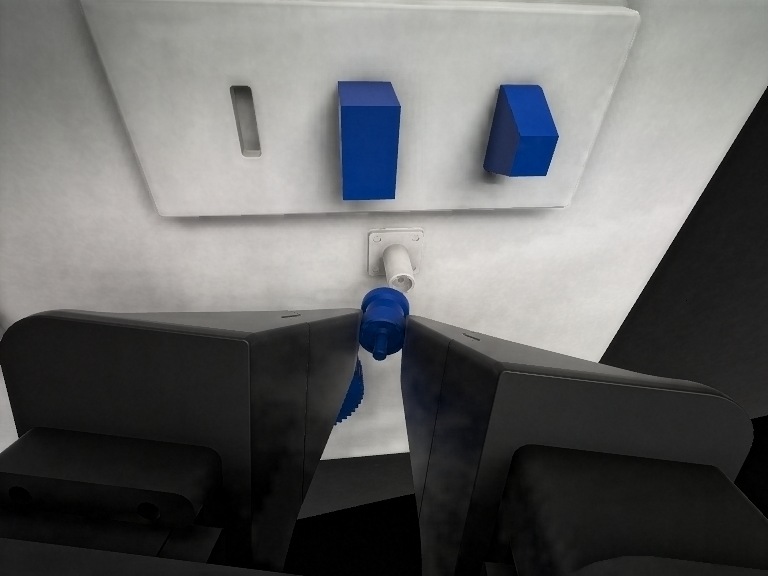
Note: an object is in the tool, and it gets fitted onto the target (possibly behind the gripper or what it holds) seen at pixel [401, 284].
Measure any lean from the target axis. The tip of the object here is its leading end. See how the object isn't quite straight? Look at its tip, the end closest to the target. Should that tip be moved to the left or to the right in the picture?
Left

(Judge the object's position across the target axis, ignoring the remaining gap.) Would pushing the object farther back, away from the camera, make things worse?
Yes

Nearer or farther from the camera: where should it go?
nearer

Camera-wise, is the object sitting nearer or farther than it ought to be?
farther

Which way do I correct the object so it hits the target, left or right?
right

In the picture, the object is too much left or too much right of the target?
Too much left

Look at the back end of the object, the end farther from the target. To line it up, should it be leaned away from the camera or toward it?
Away
